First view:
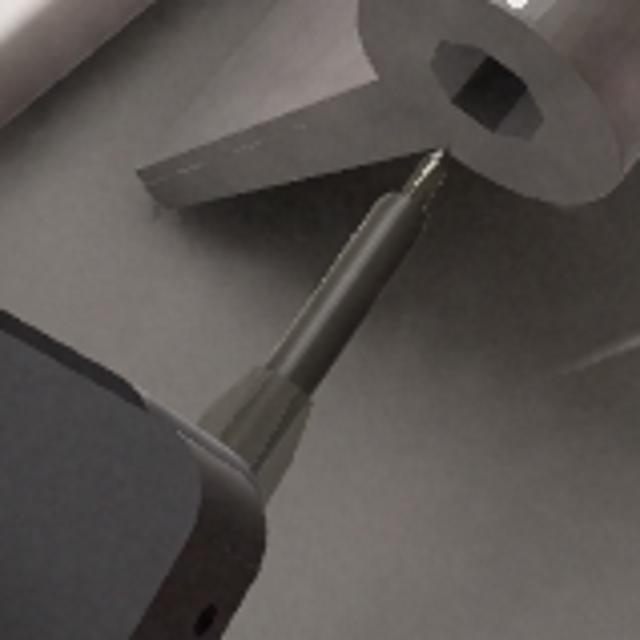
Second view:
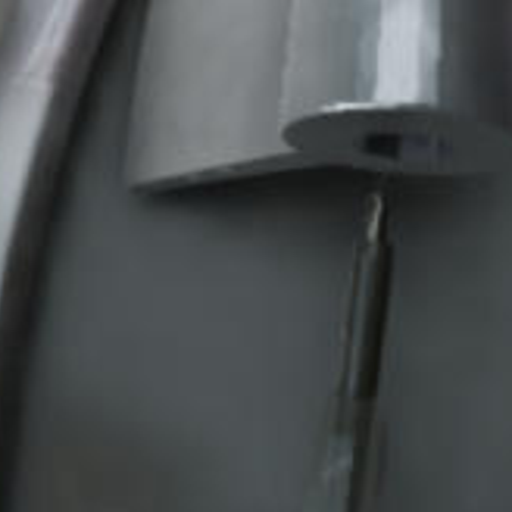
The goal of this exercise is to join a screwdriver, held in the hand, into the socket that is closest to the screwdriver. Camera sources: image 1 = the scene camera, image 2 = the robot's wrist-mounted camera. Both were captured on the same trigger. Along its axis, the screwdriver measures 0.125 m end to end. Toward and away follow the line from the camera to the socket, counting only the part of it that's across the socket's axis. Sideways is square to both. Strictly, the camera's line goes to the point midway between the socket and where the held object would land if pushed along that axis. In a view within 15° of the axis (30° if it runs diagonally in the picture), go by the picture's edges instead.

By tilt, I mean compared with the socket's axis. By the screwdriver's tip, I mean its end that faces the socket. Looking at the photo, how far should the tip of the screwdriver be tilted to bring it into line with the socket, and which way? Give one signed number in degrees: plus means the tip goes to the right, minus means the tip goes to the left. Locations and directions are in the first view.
4°
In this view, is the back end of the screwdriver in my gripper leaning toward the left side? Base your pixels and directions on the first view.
No
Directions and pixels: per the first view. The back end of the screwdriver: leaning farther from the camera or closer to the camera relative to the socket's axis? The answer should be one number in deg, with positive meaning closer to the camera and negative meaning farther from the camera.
-10
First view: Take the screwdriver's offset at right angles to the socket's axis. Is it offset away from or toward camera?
Away
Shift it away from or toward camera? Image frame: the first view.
Toward
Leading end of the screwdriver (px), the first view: [452, 142]
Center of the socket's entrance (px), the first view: [486, 90]
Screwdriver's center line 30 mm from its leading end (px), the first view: [284, 386]
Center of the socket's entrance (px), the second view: [405, 147]
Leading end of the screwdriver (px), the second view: [381, 182]
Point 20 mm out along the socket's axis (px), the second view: [394, 304]
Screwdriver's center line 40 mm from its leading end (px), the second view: [350, 453]
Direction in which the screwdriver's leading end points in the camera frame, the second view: [0.10, -0.97, -0.24]
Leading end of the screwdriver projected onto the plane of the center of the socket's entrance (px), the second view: [383, 155]
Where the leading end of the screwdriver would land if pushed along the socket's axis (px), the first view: [472, 116]
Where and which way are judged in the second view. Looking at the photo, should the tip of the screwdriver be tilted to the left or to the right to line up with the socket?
To the left.
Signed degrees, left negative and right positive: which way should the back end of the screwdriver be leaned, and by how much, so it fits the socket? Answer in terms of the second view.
+2°
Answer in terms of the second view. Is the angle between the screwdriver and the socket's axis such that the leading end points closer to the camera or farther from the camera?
Closer
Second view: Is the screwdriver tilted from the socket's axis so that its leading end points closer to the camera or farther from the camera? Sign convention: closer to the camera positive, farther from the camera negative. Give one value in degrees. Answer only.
11
